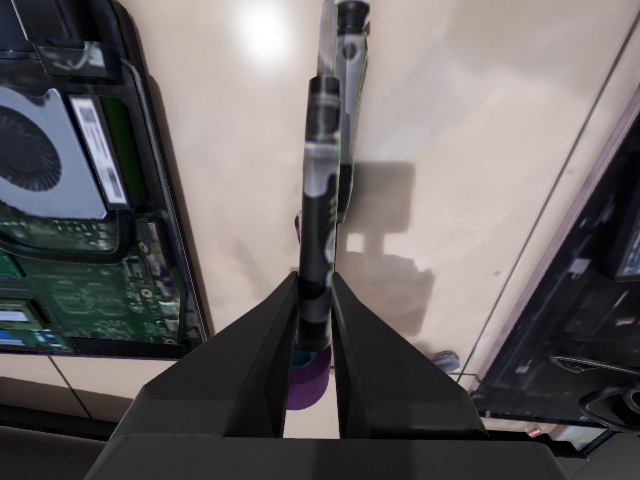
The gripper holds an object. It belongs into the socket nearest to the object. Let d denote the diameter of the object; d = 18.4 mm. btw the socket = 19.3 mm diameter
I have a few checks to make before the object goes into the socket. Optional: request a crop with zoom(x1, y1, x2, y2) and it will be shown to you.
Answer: zoom(190, 200, 400, 410)
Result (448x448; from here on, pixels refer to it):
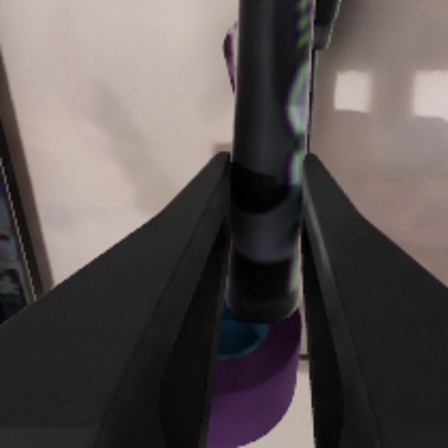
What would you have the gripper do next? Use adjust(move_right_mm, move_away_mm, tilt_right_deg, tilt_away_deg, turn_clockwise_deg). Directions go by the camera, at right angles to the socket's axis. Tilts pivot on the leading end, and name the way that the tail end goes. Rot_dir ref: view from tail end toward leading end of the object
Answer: adjust(-8.7, 1.0, 0, -7, 0)
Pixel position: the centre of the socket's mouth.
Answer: [227, 319]
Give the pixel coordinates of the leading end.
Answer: [262, 300]
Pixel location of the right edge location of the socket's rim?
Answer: [265, 319]
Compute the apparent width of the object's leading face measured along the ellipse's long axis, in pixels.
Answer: 74 px
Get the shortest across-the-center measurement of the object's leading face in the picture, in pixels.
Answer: 54 px
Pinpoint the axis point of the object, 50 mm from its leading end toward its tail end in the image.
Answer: [270, 113]
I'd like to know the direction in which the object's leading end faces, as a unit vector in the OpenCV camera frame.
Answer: [-0.05, 0.95, 0.32]
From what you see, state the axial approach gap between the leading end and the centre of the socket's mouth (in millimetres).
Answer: 8 mm
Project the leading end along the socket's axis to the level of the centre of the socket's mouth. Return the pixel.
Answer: [261, 322]
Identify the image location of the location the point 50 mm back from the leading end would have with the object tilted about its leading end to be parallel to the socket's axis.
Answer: [272, 127]
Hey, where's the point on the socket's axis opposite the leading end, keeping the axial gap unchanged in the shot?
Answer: [227, 296]
